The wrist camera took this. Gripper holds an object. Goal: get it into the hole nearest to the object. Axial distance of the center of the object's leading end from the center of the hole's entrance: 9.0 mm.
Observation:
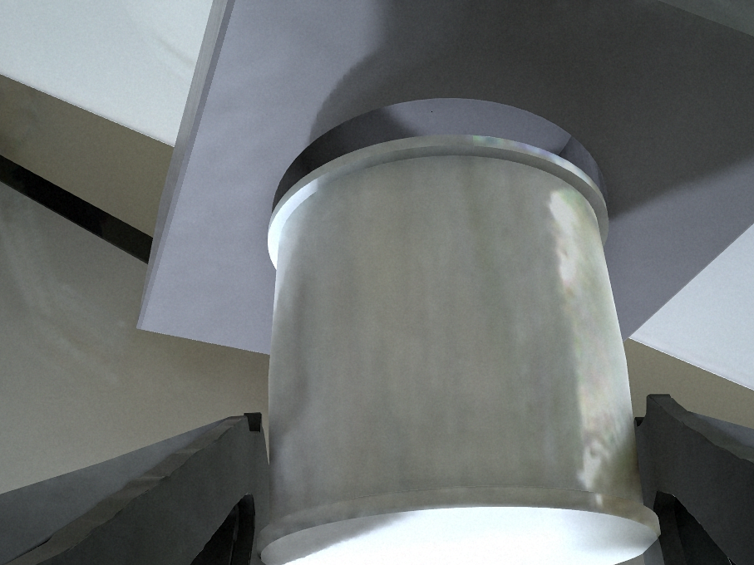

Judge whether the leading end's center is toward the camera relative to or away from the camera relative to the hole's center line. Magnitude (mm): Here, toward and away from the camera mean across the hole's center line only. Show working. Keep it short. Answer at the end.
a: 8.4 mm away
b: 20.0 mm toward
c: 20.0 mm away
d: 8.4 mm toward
Leading end at (436, 237), hole at (438, 228)
Gap along the axis ≈ 9.0 mm
Pushed straight in, it lands at (434, 191)
Its miss has a component of 36.5 px toward the camera
Scale that way ≈ 4.35 px/mm
Offset = 36.5 / 4.35 = 8.4 mm
Answer: d

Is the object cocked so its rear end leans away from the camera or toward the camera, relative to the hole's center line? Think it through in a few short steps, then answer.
Leading end at (436, 237)
30 mm back along its center line: (448, 434)
If it were straight, that would be at (446, 418)
The difference has a component of 17.9 px away from the camera
At about 3.71 px/mm, that's 17.9 / 3.71 = 4.8 mm
Its rear end leans asin(4.8 / 30) = 9° that way, so its leading end points toward the camera
Answer: Away

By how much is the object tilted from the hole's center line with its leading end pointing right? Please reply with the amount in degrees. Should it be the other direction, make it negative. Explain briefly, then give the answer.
Leading end at (436, 237)
30 mm back along its center line: (448, 434)
If it were straight, that would be at (446, 418)
The difference has a component of 1.1 px right
At about 7.82 px/mm, that's 1.1 / 7.82 = 0.1 mm
Its rear end leans asin(0.1 / 30) = 0° that way
Answer: 0

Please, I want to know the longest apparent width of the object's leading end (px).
338

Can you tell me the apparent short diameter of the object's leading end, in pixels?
178

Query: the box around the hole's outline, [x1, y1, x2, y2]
[271, 98, 608, 323]

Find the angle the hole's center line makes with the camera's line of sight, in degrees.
49

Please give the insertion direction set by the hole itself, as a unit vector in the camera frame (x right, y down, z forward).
[-0.01, -0.82, 0.58]
